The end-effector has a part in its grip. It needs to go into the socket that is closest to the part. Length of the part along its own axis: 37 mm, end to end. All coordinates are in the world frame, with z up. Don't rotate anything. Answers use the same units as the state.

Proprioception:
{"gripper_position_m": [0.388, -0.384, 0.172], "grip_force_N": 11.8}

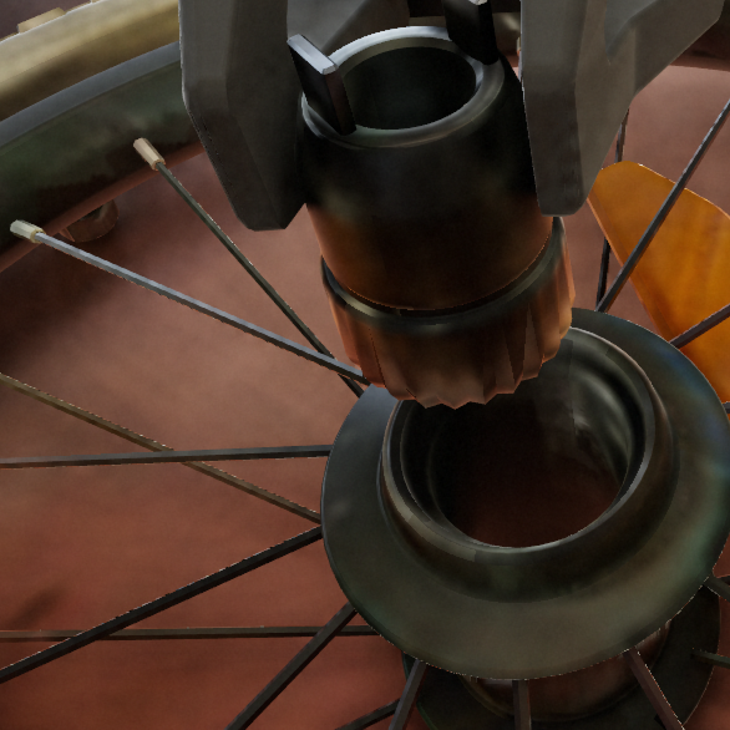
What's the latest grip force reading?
11.8 N

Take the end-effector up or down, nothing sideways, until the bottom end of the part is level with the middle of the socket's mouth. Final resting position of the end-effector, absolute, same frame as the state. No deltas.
[0.388, -0.384, 0.139]
